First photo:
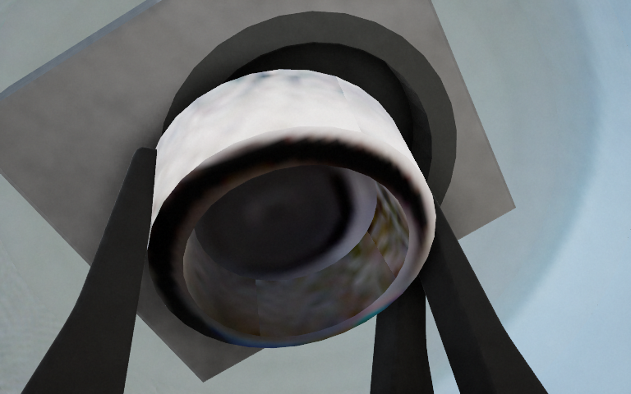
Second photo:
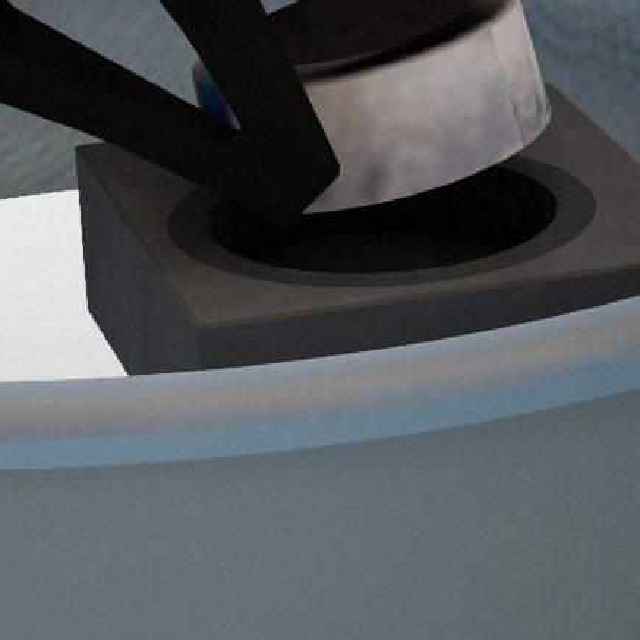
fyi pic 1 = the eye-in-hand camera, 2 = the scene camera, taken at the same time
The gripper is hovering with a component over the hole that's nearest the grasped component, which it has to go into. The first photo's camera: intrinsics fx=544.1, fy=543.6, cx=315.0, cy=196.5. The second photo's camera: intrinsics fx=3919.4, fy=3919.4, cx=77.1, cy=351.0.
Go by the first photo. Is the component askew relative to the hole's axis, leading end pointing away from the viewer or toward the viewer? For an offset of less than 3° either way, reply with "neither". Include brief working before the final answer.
If it were straight, the component would be seen about 27° from end-on
It's seen about 37° from end-on
Its tail end leans 37 - 27 = 10° away from the viewer, so its leading end points toward the viewer
So: toward

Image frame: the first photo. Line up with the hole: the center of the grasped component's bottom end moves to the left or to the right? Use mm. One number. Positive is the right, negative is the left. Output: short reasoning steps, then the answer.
Leading end at (281, 191), hole at (314, 168)
Gap along the axis ≈ 8.0 mm
Pushed straight in, it lands at (277, 176)
Its miss has a component of 37.1 px to the left
Scale that way ≈ 4.39 px/mm
Offset = 37.1 / 4.39 = 8.5 mm
So: 8.5
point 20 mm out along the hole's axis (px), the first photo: (331, 208)
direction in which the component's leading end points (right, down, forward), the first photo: [-0.20, -0.59, 0.79]
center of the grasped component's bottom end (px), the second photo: (381, 148)
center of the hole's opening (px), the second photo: (380, 212)
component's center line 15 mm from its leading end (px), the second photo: (360, 61)
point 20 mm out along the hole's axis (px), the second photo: (374, 93)
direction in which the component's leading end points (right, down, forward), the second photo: [0.25, 0.91, 0.32]
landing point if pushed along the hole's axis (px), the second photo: (383, 195)

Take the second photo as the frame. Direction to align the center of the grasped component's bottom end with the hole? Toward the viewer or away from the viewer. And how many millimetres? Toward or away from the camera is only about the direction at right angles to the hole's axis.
8.5 mm toward

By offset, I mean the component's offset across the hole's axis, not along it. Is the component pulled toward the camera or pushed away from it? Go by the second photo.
pushed
